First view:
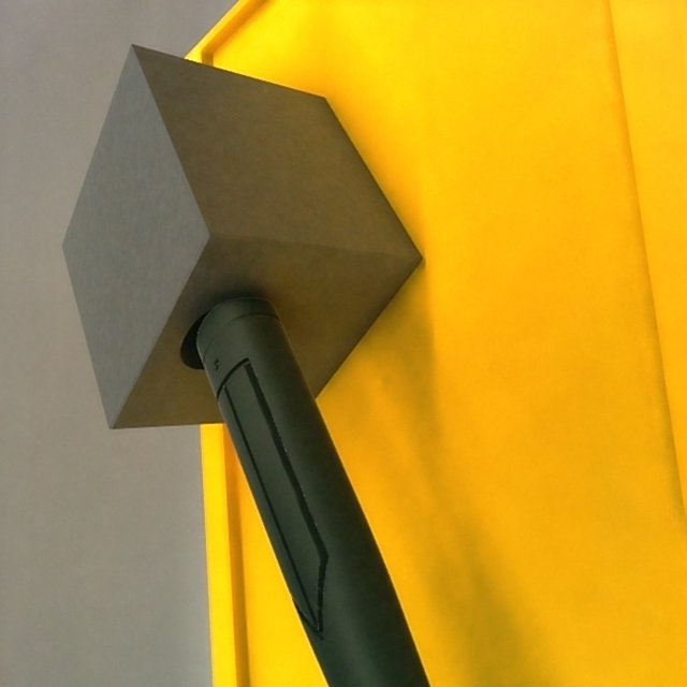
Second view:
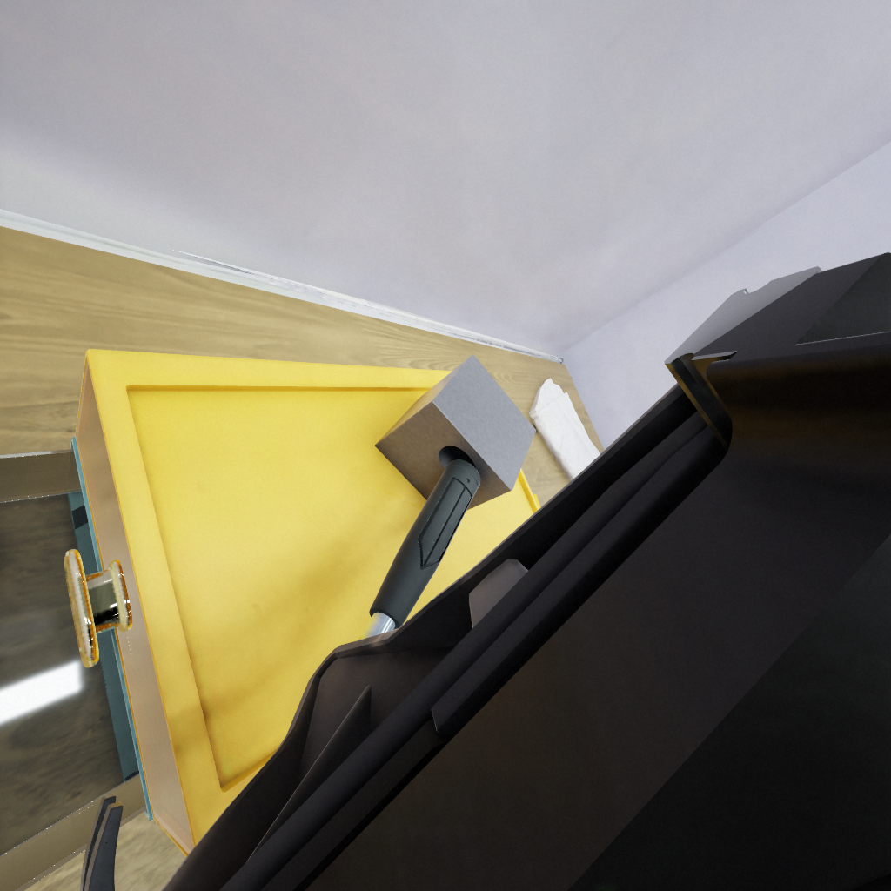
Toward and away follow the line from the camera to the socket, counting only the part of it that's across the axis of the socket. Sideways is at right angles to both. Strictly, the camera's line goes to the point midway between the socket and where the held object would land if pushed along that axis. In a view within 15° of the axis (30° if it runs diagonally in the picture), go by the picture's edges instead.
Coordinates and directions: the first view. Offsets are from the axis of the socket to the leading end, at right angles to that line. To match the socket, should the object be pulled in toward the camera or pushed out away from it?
Pushed out
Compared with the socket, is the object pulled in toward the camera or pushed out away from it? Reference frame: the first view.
Pulled in
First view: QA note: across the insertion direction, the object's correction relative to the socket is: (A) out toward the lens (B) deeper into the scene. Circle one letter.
B
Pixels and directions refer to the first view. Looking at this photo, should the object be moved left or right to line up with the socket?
It should be moved left.
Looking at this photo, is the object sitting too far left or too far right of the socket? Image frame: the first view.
It's sitting too far right.
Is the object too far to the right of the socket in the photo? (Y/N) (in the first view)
Y
